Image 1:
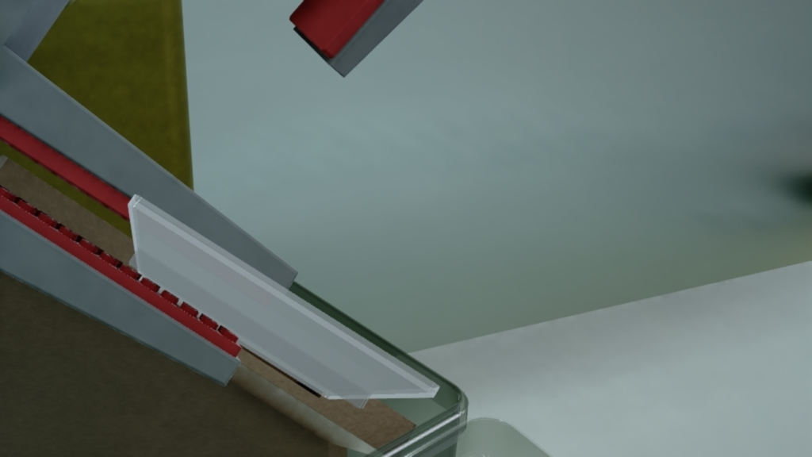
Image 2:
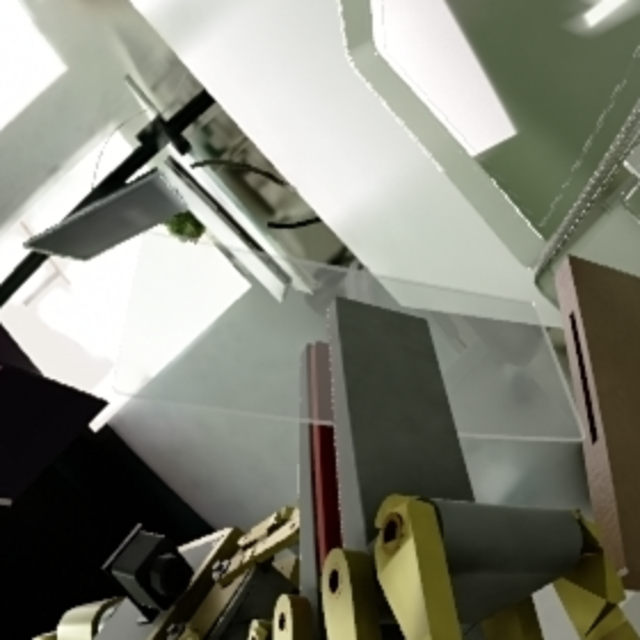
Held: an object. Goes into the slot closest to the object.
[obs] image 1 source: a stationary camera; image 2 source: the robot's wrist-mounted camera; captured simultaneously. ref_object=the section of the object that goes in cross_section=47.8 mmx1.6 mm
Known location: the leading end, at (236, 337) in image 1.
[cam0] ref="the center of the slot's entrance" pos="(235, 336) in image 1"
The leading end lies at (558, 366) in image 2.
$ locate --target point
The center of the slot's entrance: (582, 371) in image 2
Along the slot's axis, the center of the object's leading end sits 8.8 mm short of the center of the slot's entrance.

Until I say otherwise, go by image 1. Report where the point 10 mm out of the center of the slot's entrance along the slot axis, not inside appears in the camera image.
(247, 337)
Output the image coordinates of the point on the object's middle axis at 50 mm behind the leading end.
(253, 323)
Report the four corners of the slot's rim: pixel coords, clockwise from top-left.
(146, 271), (325, 387), (319, 398), (139, 282)
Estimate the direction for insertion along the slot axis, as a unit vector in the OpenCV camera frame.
[-0.40, 0.05, 0.92]
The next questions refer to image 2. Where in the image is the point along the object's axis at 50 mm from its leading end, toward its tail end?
(388, 345)
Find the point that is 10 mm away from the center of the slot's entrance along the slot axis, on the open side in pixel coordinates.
(551, 363)
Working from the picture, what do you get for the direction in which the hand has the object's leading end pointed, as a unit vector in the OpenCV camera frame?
[0.91, 0.20, 0.36]
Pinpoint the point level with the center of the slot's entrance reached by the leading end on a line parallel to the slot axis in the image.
(585, 374)
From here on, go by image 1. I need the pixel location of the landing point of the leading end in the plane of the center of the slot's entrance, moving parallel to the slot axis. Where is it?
(225, 336)
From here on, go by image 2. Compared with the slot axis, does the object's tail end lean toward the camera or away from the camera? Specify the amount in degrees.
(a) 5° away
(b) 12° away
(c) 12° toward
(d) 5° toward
c
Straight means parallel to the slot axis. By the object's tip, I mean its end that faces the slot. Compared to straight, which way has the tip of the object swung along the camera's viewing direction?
Away from the camera
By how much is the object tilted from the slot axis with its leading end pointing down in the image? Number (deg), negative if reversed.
-7
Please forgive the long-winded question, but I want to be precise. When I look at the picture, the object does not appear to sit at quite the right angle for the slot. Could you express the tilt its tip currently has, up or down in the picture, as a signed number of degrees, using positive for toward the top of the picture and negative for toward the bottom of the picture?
+7°
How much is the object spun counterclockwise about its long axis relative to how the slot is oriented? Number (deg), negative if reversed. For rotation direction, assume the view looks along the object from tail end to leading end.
-1
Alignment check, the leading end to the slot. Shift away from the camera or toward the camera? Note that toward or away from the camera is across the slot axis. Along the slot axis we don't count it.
Away
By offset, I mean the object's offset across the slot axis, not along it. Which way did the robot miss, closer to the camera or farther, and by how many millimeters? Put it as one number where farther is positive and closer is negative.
-2.2 mm
